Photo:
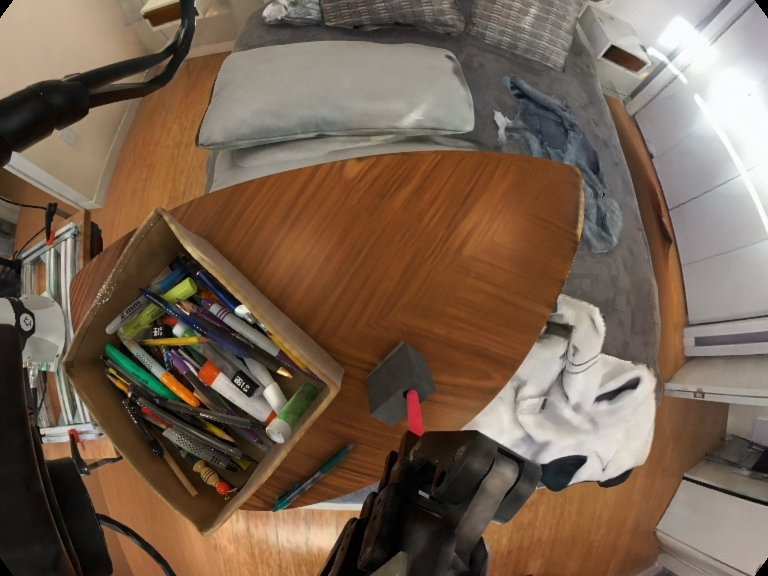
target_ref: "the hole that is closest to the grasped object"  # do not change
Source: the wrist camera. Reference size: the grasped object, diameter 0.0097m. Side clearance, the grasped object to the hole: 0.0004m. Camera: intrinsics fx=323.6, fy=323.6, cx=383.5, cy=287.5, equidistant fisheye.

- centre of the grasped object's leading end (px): [411, 393]
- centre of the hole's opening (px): [408, 394]
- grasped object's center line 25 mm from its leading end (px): [413, 408]
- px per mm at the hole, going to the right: 1.2
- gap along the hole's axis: 3.2 mm
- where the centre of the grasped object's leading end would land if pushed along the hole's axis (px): [411, 390]
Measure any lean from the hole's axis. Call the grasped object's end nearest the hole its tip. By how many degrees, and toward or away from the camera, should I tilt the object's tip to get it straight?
12 degrees, toward the camera.
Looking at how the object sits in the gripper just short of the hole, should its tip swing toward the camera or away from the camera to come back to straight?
Its tip should swing 12° toward the camera.
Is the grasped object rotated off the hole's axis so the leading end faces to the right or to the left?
right
